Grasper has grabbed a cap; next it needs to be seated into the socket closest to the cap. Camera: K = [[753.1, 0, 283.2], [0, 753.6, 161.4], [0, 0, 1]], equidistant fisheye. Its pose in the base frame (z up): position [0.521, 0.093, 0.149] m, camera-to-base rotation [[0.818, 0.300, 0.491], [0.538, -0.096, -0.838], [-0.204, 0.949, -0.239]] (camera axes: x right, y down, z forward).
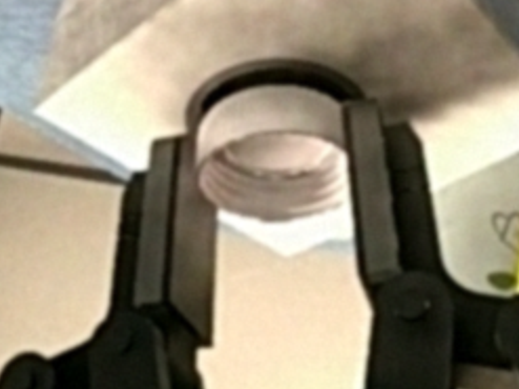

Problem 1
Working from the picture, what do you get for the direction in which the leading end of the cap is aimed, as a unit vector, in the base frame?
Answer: [0.02, -0.42, -0.91]
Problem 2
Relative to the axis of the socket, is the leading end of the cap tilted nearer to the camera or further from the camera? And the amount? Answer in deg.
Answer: 1 degree nearer
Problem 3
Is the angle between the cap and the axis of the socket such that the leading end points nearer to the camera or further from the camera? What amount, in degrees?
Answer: 1 degree nearer
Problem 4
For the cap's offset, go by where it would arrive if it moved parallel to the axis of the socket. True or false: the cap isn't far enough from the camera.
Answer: False
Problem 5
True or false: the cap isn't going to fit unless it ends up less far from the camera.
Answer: True
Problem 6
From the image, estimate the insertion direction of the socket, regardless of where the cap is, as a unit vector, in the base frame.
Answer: [0.04, -0.43, -0.90]
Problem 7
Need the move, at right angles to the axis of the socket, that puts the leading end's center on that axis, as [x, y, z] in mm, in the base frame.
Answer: [-0.7, 1.2, -0.6]
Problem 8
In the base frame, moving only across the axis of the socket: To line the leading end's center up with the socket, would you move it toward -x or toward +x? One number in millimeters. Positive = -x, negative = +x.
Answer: 0.7
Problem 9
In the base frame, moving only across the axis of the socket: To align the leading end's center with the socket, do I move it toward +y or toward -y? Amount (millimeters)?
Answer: 1.2 mm +y
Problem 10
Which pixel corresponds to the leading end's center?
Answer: (277,134)
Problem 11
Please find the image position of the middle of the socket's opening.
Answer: (278,123)
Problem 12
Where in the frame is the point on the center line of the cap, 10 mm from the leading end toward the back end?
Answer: (278,174)
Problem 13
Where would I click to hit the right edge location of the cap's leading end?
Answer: (355,132)
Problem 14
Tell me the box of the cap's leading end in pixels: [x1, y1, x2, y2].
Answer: [199, 82, 355, 178]
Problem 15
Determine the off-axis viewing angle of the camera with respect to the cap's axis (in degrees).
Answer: 53
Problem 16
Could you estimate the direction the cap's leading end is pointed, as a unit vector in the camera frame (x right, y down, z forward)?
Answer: [-0.02, -0.82, 0.58]
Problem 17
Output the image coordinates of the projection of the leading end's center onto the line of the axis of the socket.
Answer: (278,129)
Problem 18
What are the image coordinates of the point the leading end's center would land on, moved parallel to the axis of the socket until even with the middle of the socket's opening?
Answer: (277,128)
